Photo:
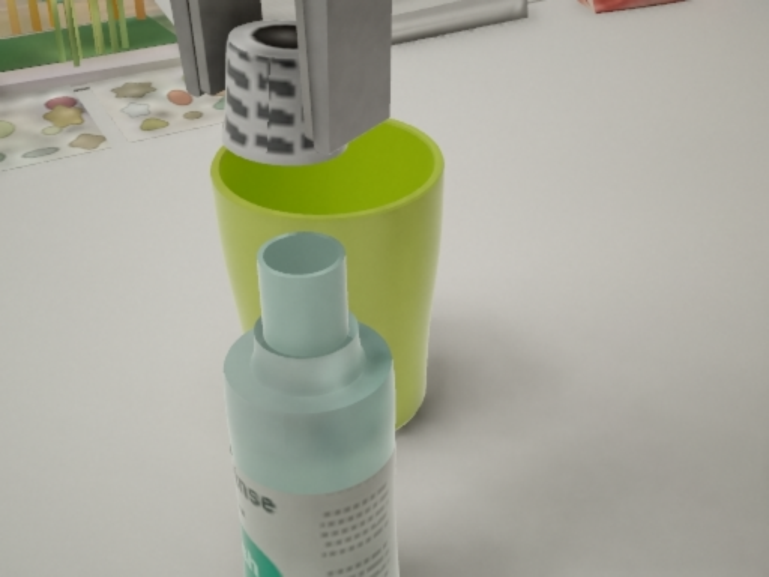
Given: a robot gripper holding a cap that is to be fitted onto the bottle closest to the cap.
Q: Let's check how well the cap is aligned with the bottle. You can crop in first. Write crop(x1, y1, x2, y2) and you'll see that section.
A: crop(100, 0, 460, 360)
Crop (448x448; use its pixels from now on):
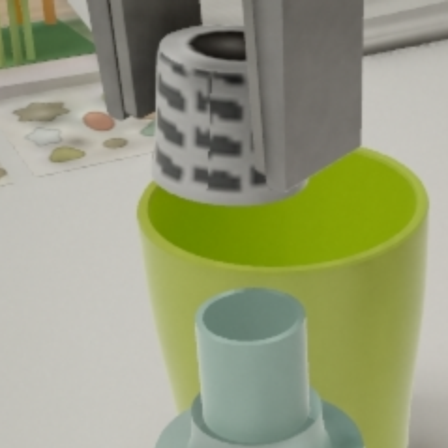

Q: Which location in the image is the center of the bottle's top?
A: [250, 315]

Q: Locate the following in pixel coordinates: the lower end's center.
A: [229, 173]

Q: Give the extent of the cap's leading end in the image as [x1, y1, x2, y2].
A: [150, 144, 308, 206]

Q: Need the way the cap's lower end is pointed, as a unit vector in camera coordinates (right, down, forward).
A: [-0.07, 0.87, 0.50]

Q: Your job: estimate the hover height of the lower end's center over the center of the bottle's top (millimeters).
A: 25.7

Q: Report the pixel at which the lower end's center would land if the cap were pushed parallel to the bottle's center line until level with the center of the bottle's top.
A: [238, 299]

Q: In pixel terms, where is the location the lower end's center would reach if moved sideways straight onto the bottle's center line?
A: [242, 188]

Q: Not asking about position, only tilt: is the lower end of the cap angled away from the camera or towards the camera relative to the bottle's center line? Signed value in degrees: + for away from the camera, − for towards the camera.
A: -3

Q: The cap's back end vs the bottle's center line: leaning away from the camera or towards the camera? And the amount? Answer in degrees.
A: 3° away

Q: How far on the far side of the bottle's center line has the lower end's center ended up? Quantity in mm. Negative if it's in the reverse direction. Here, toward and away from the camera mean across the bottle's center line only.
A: 6.0

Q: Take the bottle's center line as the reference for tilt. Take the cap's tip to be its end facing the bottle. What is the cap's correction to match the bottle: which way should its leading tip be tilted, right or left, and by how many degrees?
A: Right, 5 degrees

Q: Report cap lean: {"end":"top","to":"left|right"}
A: {"end":"top","to":"right"}
